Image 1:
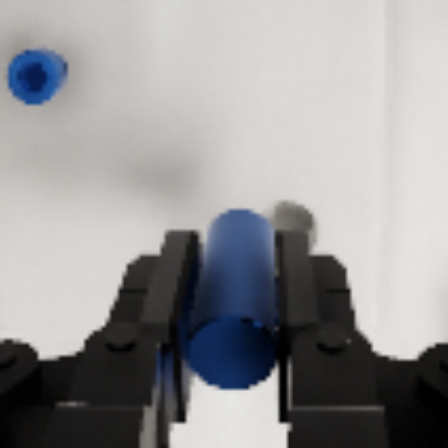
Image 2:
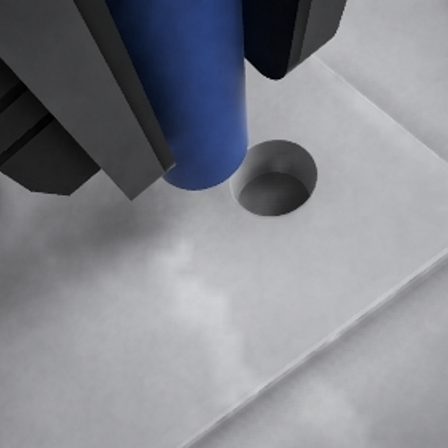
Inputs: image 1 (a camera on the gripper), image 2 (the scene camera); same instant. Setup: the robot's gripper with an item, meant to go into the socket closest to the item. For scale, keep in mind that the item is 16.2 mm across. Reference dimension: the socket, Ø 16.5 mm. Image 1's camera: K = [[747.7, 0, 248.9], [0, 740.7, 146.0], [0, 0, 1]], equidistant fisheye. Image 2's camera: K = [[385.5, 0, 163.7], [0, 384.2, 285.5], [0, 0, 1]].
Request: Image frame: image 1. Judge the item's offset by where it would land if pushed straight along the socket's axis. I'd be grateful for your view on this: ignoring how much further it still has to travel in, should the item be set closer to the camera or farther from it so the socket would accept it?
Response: farther

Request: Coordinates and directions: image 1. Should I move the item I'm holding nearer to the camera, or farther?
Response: I should move it farther.

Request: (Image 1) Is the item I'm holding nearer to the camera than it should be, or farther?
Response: It's nearer than it should be.

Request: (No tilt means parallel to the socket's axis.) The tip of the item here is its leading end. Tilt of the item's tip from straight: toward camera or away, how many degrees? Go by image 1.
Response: Toward, 3°

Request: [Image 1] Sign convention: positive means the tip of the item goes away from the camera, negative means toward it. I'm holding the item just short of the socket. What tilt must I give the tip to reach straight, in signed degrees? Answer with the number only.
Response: 3

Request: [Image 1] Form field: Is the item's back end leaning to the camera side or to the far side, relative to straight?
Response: The back end leans 3° to the far side.

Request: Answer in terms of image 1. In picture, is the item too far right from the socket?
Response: No
